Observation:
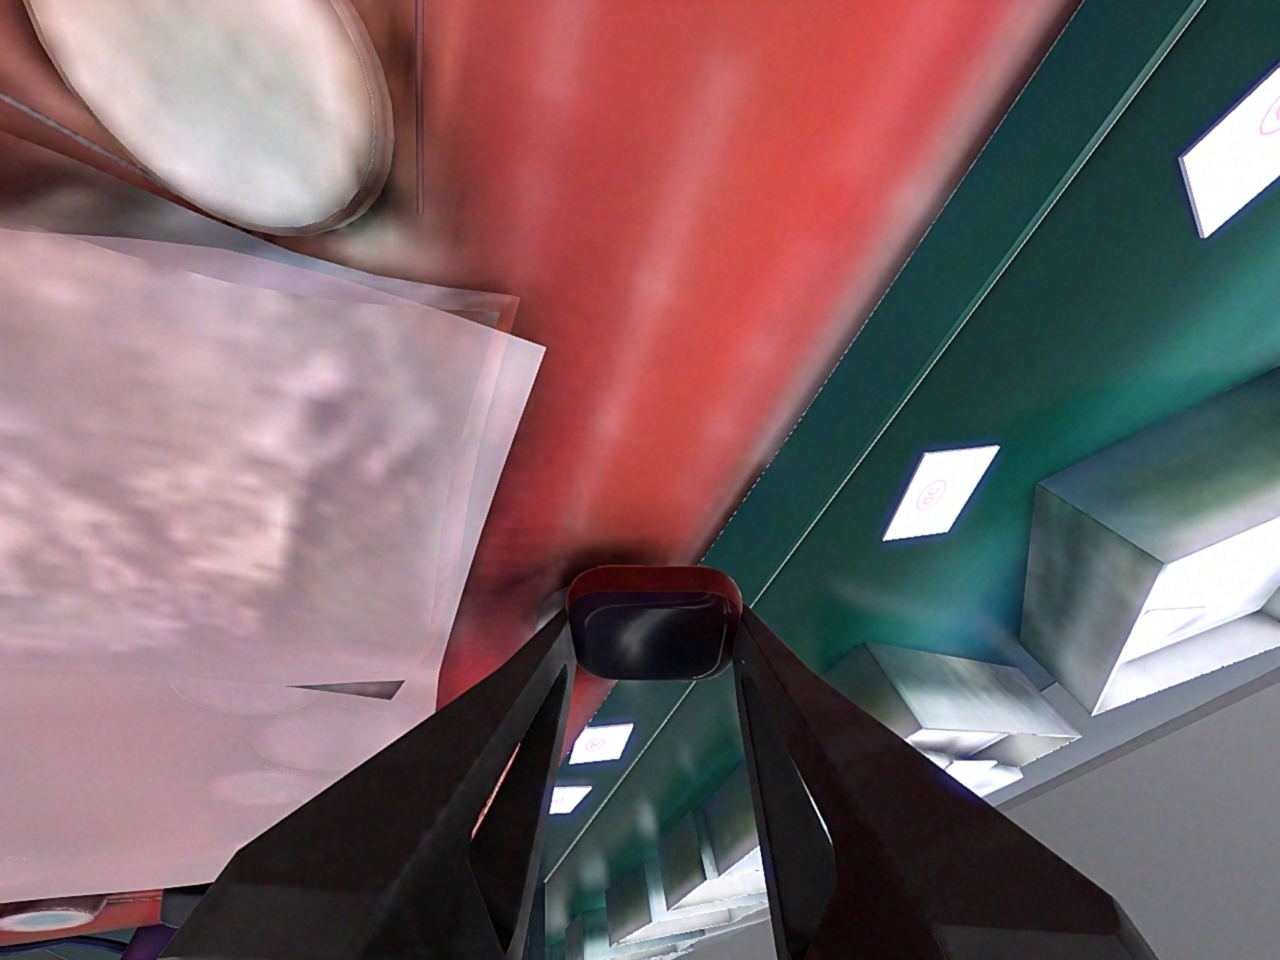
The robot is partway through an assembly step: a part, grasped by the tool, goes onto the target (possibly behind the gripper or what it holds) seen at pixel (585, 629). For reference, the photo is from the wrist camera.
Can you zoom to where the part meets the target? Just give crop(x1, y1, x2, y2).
crop(520, 290, 950, 720)
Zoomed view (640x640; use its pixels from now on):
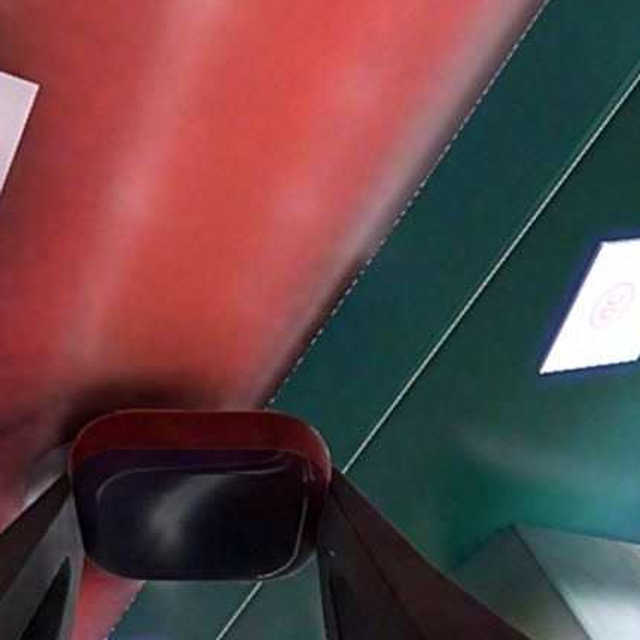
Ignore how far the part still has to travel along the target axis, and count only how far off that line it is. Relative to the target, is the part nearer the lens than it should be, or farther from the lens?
Nearer
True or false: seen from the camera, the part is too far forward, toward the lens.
True
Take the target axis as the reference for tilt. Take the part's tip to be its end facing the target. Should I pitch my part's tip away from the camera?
No.
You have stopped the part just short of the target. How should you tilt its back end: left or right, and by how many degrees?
Right, 11°
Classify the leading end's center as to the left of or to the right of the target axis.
right
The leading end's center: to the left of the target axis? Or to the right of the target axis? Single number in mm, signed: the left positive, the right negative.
-20.5
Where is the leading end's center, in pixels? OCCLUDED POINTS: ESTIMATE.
(198,471)
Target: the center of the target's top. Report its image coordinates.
(97,505)
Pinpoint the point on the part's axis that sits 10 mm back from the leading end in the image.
(198,520)
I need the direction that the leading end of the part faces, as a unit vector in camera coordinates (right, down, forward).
[0.02, -0.58, 0.81]
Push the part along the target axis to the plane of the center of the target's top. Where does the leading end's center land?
(190,440)
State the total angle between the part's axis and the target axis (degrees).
11 degrees
